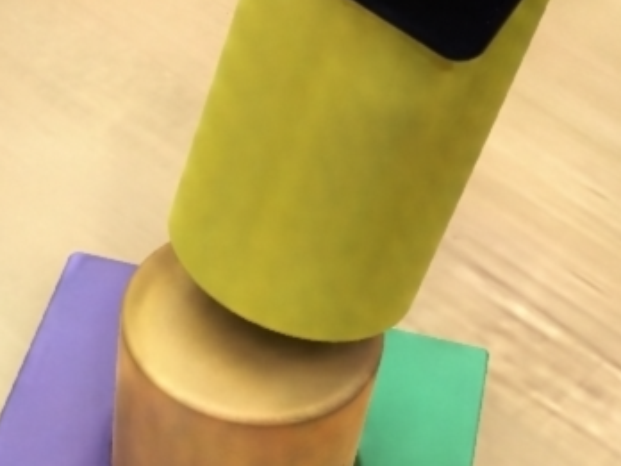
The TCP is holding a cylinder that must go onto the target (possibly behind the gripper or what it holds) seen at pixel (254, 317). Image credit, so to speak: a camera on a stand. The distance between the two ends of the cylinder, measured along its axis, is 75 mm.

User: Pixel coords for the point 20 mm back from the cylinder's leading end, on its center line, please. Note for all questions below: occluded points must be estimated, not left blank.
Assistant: (334, 147)
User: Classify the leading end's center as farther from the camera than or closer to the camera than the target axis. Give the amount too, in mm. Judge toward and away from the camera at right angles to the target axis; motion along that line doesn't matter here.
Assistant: 6.8 mm farther
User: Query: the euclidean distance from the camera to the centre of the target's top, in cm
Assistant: 25.9 cm
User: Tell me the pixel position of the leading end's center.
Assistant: (291, 255)
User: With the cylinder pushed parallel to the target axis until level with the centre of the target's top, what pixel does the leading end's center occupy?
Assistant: (286, 287)
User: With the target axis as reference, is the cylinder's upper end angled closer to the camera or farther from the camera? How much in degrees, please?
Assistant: 11° farther
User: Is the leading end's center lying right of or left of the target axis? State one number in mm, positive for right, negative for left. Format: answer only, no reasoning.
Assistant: 4.0
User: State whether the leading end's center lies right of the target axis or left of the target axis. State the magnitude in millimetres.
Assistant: 4.0 mm right
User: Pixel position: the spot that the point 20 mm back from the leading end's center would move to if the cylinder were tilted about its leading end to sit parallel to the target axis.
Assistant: (308, 159)
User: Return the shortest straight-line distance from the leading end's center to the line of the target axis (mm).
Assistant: 7.9
